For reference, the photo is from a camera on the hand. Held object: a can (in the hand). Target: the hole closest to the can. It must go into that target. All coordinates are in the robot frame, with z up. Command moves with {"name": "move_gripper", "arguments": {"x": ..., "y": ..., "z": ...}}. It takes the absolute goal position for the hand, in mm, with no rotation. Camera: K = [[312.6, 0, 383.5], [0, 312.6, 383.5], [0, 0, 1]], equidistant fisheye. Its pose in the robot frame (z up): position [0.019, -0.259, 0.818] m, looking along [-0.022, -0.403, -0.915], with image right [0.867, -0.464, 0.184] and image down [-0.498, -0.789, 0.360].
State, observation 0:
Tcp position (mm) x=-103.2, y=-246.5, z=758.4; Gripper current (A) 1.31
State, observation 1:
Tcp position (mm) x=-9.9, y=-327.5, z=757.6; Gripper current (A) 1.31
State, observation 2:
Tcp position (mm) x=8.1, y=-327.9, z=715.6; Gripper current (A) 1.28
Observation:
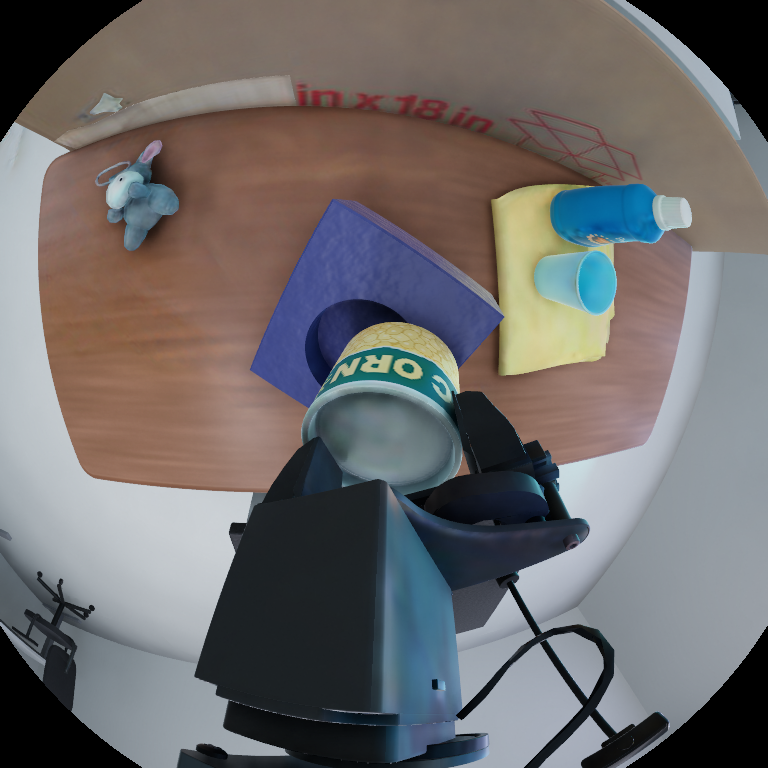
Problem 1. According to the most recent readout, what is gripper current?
1.28 A
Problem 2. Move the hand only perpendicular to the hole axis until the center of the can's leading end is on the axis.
{"name": "move_gripper", "arguments": {"x": -6.2, "y": -311.3, "z": 709.5}}
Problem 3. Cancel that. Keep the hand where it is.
{"name": "move_gripper", "arguments": {"x": 8.1, "y": -327.9, "z": 715.6}}
